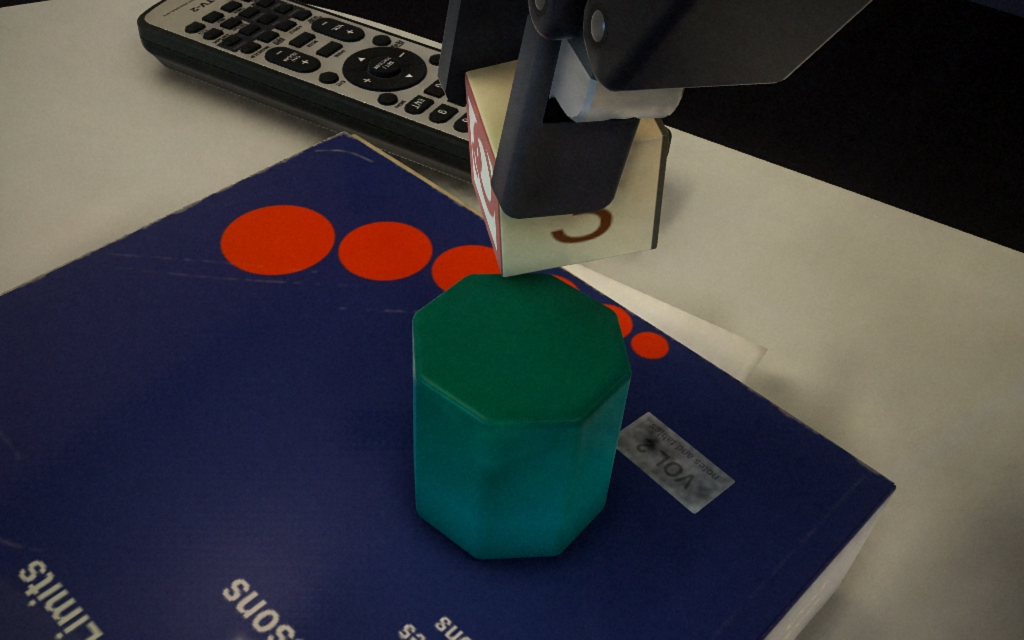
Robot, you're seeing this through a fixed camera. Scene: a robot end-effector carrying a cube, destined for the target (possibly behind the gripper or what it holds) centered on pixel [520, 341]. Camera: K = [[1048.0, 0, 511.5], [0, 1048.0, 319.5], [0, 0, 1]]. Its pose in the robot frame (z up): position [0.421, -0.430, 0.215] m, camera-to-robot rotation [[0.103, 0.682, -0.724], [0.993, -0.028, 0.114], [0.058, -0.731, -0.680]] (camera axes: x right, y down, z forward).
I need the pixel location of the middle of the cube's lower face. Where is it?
(561, 214)

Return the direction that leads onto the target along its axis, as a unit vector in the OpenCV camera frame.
[-0.06, 0.73, 0.68]

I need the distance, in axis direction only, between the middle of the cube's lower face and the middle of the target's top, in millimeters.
3.0 mm

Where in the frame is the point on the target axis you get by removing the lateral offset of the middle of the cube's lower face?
(521, 328)

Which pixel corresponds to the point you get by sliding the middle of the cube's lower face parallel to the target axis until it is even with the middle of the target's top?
(560, 226)

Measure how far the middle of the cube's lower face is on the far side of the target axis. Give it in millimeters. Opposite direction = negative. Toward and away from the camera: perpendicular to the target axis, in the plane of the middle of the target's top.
34.7

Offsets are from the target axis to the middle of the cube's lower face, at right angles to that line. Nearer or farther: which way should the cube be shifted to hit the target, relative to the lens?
Nearer

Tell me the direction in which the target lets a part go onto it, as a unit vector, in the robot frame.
[0.00, 0.00, -1.00]

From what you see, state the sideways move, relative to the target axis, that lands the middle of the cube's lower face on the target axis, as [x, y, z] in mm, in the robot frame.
[33.0, -11.7, 0.0]

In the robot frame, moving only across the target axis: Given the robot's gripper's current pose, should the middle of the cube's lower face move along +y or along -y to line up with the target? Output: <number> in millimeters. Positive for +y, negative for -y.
-11.7

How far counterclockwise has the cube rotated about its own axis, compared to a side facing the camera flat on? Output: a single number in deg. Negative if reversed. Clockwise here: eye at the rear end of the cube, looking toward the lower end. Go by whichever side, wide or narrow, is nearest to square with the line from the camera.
15.4

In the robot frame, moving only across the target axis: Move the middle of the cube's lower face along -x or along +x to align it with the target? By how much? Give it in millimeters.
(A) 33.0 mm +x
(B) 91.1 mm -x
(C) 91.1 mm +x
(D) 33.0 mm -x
A

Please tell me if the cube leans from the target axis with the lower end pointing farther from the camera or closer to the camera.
Farther

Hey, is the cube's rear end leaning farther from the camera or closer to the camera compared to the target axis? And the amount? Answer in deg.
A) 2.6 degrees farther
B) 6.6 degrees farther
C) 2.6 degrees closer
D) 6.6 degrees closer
D

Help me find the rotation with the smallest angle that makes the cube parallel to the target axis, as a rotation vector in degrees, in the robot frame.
[-5, -6, 0]

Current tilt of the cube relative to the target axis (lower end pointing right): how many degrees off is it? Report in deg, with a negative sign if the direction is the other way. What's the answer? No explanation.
4.3

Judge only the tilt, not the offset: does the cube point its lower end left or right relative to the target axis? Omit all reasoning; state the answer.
Right
